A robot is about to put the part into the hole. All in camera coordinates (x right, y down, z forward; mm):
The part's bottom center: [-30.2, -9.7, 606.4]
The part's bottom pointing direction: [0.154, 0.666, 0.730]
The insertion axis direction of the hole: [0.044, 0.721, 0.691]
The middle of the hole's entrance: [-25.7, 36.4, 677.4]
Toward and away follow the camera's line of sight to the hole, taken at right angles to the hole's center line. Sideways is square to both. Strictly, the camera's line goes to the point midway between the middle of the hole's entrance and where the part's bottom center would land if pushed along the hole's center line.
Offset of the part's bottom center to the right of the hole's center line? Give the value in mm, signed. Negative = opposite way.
-2.9

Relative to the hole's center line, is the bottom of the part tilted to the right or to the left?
right

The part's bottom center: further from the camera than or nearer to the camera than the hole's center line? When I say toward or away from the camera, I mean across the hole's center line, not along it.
nearer

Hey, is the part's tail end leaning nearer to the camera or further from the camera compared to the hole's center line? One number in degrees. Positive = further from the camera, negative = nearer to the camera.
-3.1
